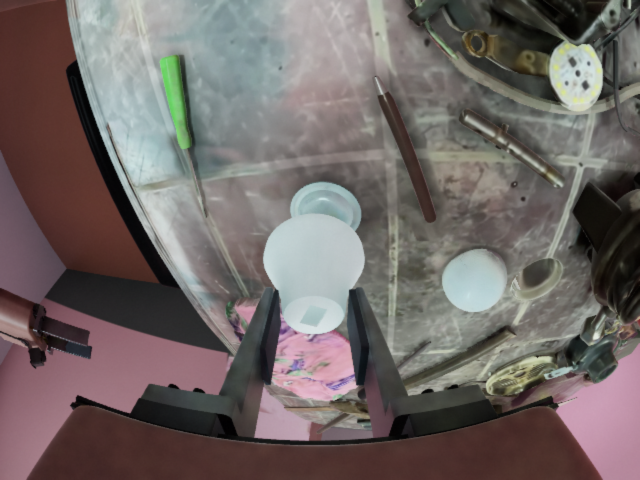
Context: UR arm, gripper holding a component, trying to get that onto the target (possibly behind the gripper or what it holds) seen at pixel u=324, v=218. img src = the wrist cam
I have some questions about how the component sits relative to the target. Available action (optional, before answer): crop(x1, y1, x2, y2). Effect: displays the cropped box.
crop(220, 180, 410, 370)
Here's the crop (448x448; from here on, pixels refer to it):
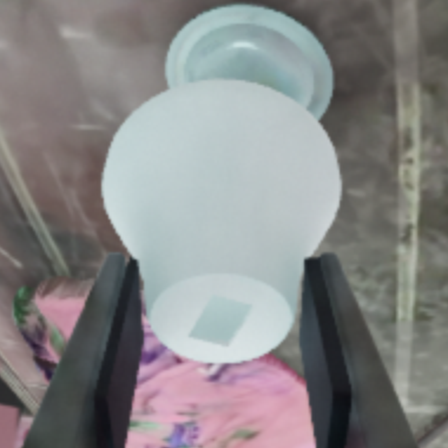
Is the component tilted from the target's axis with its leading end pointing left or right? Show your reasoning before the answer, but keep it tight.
Leading end at [221, 177]
30 mm back along its center line: [221, 261]
If it were straight, that would be at [198, 269]
The difference has a component of 20.2 px right
At about 4.59 px/mm, that's 20.2 / 4.59 = 4.4 mm
Its back end leans asin(4.4 / 30) = 8° that way, so its leading end points left
Answer: left
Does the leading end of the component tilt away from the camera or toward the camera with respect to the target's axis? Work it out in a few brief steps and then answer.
Leading end at [221, 177]
30 mm back along its center line: [221, 261]
If it were straight, that would be at [198, 269]
The difference has a component of 10.7 px toward the camera
At about 2.81 px/mm, that's 10.7 / 2.81 = 3.8 mm
Its back end leans asin(3.8 / 30) = 7° that way, so its leading end points away from the camera
Answer: away
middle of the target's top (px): [245, 90]
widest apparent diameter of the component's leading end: 228 px
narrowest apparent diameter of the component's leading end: 181 px
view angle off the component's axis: 38°
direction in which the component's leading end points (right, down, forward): [-0.01, -0.57, 0.82]
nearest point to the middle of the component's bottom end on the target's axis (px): [224, 175]
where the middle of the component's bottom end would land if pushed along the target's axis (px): [243, 92]
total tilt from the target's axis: 11°
